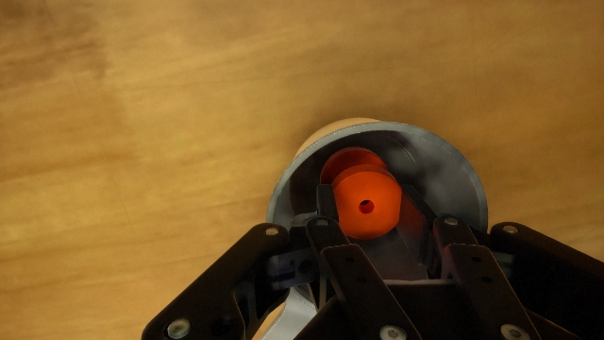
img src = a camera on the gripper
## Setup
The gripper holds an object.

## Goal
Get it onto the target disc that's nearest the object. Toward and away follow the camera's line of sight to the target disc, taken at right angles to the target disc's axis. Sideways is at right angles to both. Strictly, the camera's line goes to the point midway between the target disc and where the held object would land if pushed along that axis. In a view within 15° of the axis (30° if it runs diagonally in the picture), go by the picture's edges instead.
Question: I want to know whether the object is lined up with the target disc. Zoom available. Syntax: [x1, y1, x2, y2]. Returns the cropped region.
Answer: [290, 120, 430, 260]
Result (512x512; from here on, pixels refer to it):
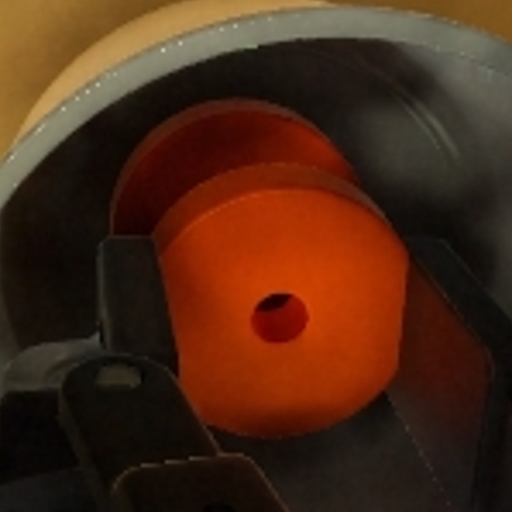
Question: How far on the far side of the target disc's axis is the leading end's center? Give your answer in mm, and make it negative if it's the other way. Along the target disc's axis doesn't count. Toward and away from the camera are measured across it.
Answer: 6
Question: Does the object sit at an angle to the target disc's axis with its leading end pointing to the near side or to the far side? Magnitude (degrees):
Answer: near side, 4 deg
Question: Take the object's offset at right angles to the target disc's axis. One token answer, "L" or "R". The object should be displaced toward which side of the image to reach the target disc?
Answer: L
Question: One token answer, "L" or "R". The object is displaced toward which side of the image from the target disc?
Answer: R
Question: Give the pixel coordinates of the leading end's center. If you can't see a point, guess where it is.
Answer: (267, 286)
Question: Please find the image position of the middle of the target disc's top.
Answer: (240, 240)
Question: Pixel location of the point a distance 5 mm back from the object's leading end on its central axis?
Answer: (273, 301)
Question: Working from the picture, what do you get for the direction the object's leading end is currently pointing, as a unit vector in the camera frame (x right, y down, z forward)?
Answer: [0.00, -0.35, 0.94]
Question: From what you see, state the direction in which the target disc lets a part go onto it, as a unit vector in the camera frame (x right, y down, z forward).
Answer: [0.02, -0.28, 0.96]
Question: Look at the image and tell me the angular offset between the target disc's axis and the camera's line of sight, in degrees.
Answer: 20 deg
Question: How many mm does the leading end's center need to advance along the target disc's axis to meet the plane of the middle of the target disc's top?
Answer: 5 mm
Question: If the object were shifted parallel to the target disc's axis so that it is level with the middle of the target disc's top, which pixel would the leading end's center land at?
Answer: (261, 272)
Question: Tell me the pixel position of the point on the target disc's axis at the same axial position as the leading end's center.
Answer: (246, 253)
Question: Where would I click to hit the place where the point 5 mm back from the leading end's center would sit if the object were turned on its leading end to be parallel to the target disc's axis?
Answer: (273, 299)
